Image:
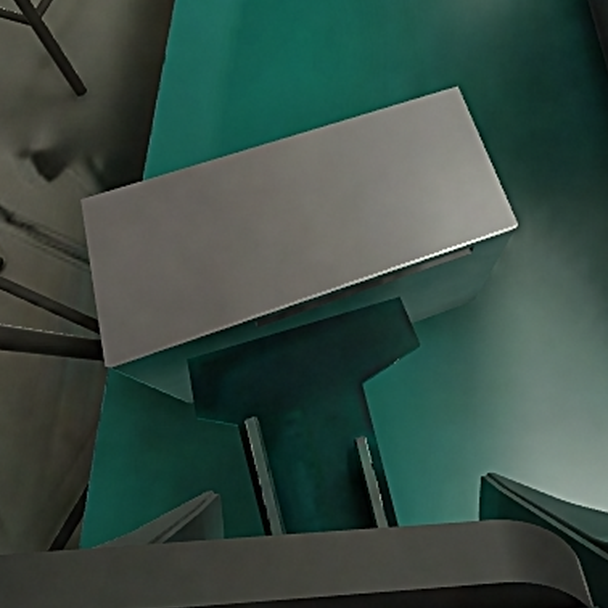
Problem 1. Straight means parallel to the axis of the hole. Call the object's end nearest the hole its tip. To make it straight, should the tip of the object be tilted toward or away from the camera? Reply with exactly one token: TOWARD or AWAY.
TOWARD
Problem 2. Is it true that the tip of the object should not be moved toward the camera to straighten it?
No
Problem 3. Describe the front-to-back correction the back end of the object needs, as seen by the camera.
Leaning away from the camera
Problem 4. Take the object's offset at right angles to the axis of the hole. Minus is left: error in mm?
-17 mm
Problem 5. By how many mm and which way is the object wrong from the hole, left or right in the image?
17 mm left
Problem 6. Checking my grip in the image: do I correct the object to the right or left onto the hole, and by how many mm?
Right, 17 mm
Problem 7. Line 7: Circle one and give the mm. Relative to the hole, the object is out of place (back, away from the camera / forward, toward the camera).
Forward, toward the camera, 3 mm
